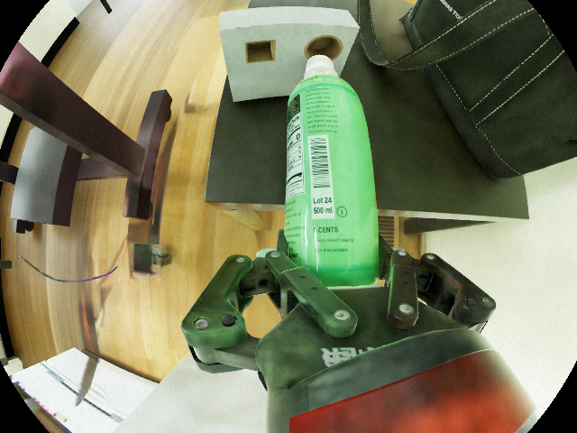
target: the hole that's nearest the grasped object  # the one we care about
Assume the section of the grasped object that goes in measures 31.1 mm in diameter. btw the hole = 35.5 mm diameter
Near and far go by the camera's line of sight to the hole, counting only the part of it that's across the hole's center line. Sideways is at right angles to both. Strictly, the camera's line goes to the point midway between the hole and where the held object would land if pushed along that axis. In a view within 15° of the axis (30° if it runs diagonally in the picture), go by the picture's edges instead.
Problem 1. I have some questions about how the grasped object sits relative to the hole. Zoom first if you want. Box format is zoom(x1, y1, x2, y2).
zoom(250, 0, 420, 170)
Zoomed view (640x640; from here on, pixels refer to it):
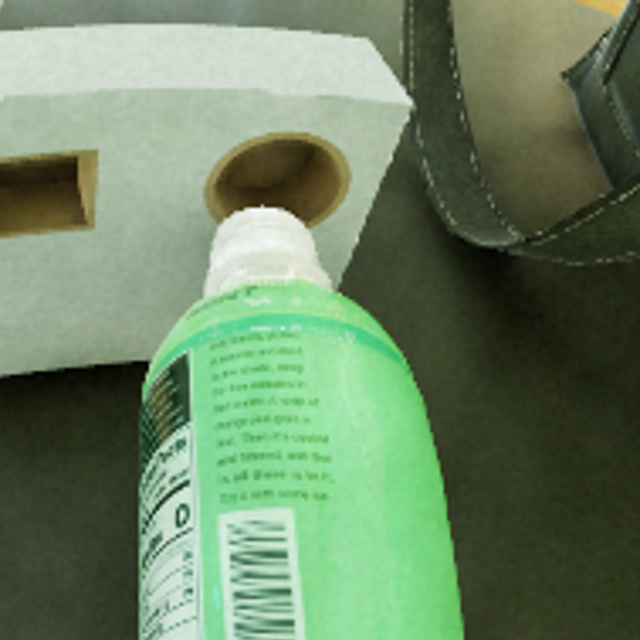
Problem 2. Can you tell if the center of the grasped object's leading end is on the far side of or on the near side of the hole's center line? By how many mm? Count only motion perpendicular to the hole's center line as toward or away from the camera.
Far side, 7 mm
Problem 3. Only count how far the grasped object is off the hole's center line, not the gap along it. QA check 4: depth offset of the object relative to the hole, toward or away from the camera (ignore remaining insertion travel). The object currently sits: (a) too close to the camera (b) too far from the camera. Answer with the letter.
b
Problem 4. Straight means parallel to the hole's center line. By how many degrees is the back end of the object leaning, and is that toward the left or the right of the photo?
9°, toward the left.
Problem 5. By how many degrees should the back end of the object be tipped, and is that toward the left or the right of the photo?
9°, toward the right.
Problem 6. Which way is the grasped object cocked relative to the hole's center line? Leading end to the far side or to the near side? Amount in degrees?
Far side, 6°
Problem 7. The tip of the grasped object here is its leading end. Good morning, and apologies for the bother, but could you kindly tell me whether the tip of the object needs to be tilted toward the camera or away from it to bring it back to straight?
Toward
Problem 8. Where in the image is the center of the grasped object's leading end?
[261, 240]
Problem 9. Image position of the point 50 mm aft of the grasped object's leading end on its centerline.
[275, 373]
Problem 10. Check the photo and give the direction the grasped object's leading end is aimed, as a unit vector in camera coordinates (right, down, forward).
[0.01, -0.98, 0.17]
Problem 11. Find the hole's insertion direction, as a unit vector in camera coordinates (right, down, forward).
[-0.17, -0.98, 0.13]
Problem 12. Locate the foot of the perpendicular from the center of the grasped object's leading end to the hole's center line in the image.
[289, 214]
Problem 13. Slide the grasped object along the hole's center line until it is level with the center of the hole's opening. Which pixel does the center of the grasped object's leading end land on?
[251, 213]
